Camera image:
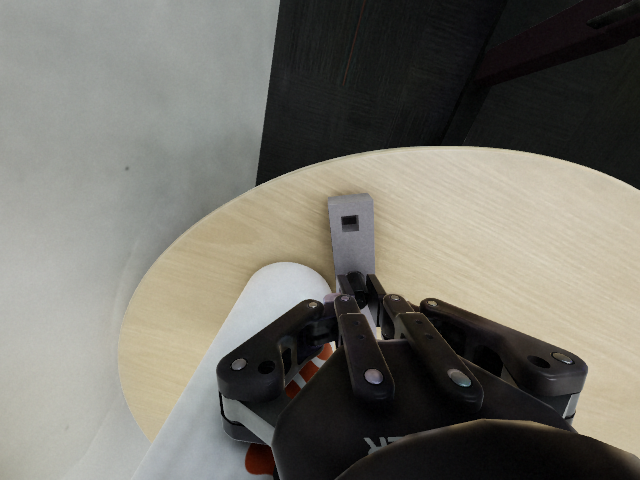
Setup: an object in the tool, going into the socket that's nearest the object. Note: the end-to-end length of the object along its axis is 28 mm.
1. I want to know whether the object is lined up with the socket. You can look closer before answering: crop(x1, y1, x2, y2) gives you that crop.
crop(310, 210, 410, 310)
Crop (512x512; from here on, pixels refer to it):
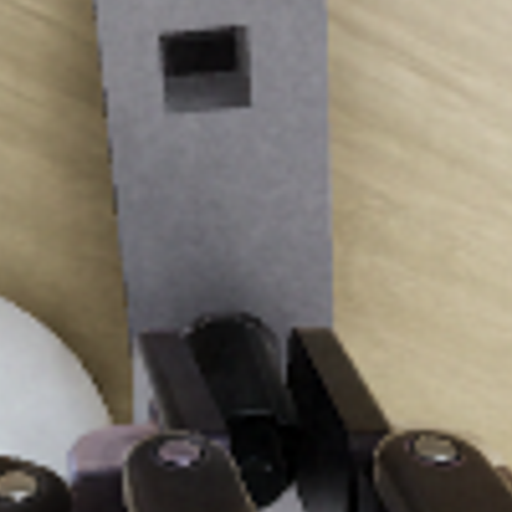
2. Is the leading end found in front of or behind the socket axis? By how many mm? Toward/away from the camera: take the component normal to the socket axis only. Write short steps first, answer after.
Leading end at [222, 356], socket at [225, 358]
Gap along the axis ≈ 5.2 mm
Pushed straight in, it lands at [218, 338]
Its miss has a component of 20.7 px toward the viewer
Scale that way ≈ 5.16 px/mm
Offset = 20.7 / 5.16 = 4.0 mm
So: 4.0 mm in front
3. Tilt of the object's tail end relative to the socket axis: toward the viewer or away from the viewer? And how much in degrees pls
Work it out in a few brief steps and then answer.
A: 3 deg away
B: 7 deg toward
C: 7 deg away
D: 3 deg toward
If it were straight, the object would be seen about 34° from end-on
It's seen about 41° from end-on
Its tail end leans 41 - 34 = 7° away from the viewer, so its leading end points toward the viewer
So: C
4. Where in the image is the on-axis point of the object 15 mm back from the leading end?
[237, 422]
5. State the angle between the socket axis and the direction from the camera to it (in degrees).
34
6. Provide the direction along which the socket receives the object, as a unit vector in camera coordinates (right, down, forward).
[0.04, -0.40, 0.92]
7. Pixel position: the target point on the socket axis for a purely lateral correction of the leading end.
[228, 376]
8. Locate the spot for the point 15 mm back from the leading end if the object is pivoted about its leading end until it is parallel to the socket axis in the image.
[232, 413]
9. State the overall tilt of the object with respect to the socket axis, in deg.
7
